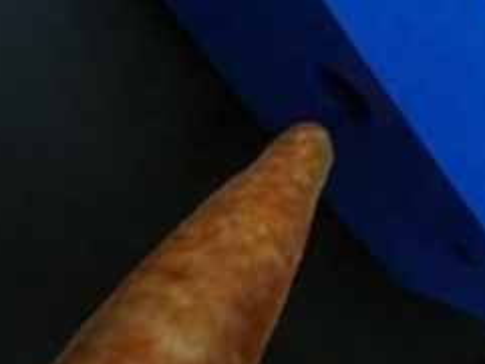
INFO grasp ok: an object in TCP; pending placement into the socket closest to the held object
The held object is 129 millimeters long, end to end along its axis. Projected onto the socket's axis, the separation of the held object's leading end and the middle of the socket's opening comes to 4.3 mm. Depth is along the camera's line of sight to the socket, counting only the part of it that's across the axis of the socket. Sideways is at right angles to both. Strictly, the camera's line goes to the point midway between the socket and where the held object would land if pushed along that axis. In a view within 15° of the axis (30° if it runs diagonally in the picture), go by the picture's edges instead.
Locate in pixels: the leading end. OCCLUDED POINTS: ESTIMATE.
(317, 130)
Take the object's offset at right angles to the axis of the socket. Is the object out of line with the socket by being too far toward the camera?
No
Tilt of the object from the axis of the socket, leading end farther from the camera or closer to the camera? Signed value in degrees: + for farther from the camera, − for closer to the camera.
+27
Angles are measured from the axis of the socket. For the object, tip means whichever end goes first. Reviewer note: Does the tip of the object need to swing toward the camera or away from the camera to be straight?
The tip needs to swing 27° toward the camera.
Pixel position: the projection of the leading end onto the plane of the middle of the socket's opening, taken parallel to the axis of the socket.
(333, 111)
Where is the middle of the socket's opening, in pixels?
(337, 94)
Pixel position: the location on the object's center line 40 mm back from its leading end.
(200, 316)
